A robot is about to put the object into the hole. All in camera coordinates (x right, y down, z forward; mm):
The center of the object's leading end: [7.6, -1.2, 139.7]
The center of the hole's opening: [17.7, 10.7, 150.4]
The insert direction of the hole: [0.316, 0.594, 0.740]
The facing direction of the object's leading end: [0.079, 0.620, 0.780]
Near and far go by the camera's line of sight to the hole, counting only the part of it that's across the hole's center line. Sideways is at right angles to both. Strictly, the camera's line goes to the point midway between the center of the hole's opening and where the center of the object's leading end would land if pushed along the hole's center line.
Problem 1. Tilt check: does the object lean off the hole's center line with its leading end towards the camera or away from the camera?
Away
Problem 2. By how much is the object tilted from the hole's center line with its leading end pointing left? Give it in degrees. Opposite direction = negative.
13
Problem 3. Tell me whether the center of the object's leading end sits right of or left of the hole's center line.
Left
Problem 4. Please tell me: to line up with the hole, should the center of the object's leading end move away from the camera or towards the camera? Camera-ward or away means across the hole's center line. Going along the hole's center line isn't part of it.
Towards
